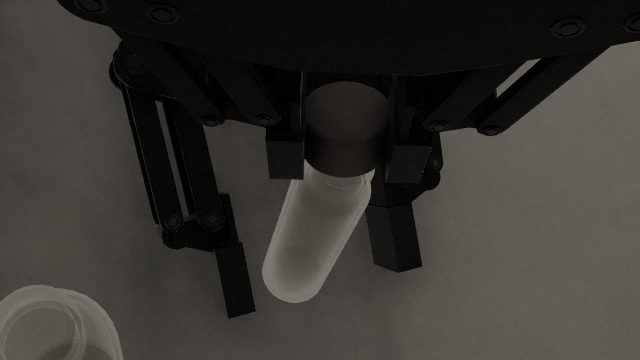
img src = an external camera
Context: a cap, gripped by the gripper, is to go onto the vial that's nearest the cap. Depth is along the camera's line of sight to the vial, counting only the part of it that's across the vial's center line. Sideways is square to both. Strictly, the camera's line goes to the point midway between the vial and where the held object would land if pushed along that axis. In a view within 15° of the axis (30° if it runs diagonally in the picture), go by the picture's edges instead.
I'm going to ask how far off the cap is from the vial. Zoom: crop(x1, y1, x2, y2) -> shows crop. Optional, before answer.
crop(260, 60, 410, 210)
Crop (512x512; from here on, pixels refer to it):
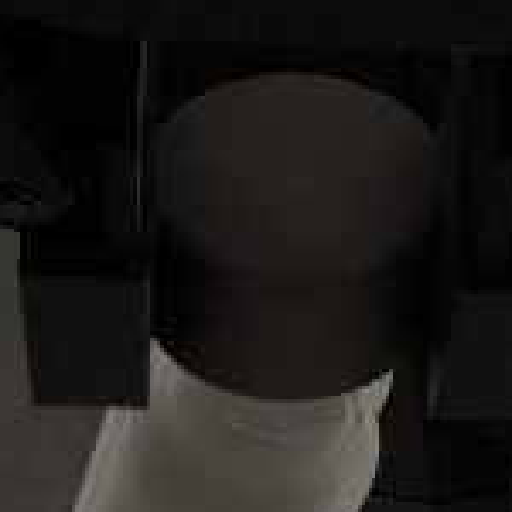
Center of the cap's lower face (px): (286, 297)
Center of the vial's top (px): (286, 339)
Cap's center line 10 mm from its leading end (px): (293, 193)
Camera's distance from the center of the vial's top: 18.2 cm
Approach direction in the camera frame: [-0.19, 0.45, 0.87]
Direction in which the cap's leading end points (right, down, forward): [-0.02, 0.66, 0.75]
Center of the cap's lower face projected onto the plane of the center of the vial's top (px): (275, 322)
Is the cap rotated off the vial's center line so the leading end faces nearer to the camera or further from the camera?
Nearer
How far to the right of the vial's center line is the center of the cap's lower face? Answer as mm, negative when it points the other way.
-1
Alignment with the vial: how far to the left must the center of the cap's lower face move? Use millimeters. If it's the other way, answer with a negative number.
-1
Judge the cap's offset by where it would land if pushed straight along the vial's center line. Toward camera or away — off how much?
1 mm away from the camera.
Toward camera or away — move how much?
1 mm toward the camera.
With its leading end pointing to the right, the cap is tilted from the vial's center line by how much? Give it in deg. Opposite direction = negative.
14
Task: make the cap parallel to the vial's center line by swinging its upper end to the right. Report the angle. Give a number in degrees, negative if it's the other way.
14
